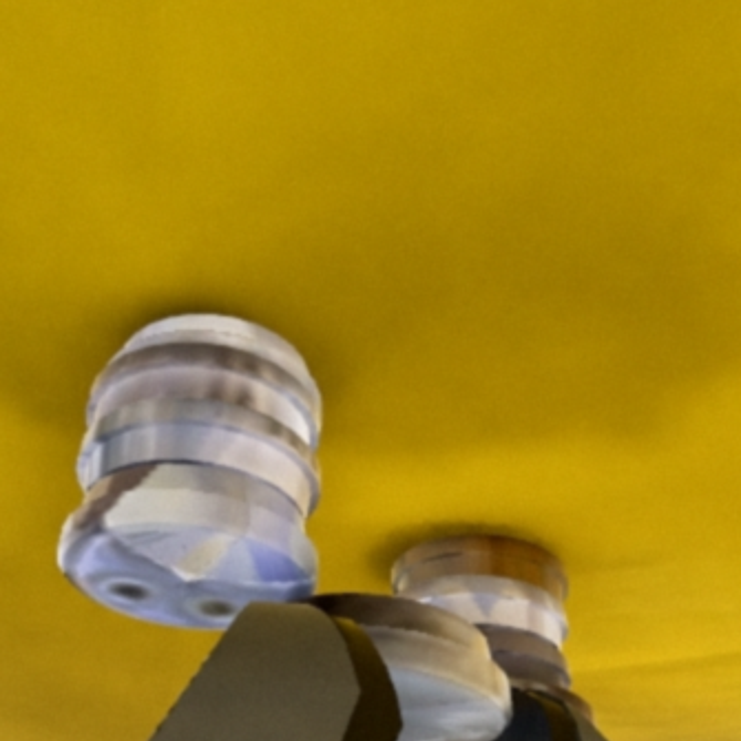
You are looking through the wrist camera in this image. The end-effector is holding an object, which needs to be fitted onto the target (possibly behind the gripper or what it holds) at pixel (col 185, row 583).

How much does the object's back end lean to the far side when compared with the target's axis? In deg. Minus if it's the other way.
-1
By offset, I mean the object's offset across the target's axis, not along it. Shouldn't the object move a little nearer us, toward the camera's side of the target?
Yes
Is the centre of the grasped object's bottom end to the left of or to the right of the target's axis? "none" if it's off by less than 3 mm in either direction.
right
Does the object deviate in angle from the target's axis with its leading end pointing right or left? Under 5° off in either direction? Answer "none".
none
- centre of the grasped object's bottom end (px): [366, 645]
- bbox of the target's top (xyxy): [55, 519, 317, 634]
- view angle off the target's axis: 67°
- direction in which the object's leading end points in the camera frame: [0.12, -0.72, 0.68]
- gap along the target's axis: 3 mm
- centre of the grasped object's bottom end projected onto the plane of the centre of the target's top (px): [366, 618]
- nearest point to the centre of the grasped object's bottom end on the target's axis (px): [181, 609]
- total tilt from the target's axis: 1°
